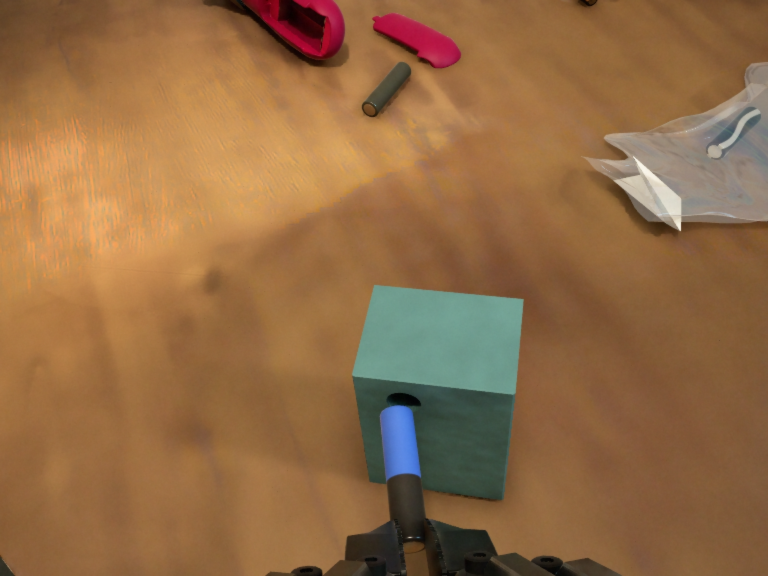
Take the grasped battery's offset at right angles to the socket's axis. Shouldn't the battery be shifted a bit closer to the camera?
No

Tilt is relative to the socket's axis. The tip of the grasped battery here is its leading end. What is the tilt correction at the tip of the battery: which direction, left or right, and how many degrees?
Right, 15°

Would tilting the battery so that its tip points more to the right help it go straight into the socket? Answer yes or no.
yes

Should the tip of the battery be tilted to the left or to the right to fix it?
The tip should be tilted to the right.

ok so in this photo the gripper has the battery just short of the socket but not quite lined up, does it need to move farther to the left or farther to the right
farther to the right

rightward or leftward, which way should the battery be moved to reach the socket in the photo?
rightward
